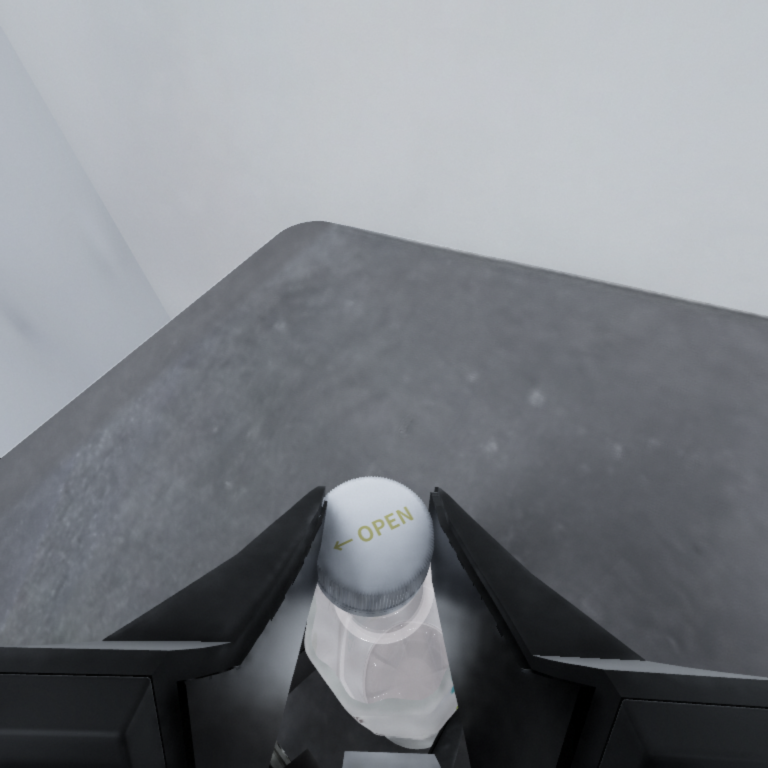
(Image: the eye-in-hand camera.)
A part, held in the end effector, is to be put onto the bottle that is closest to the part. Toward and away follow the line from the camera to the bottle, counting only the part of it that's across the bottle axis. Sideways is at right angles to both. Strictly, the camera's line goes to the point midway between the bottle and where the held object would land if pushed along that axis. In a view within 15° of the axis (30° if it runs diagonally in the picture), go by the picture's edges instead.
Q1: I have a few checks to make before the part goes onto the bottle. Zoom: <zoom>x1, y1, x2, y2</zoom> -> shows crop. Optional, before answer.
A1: <zoom>270, 440, 480, 650</zoom>
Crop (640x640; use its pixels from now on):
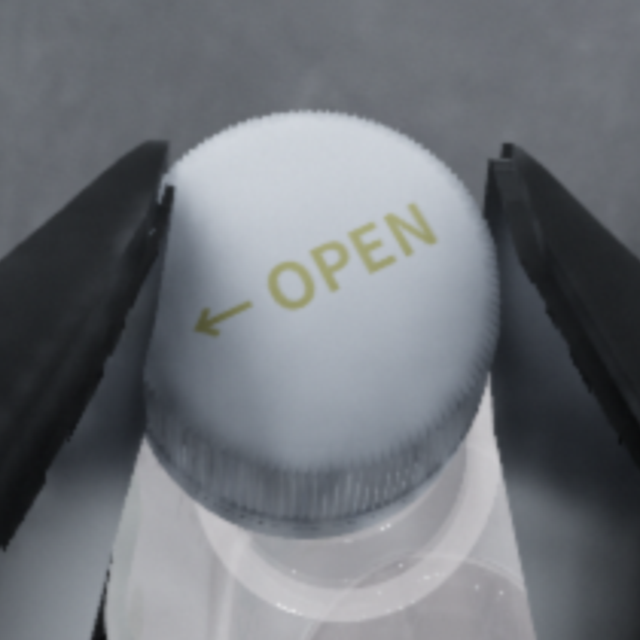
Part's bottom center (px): [305, 351]
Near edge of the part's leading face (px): [367, 530]
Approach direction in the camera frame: [0.11, 0.65, 0.75]
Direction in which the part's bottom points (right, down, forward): [-0.06, 0.69, 0.72]
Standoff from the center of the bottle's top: 12.5 mm
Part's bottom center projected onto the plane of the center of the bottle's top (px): [323, 401]
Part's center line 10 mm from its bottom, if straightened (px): [289, 306]
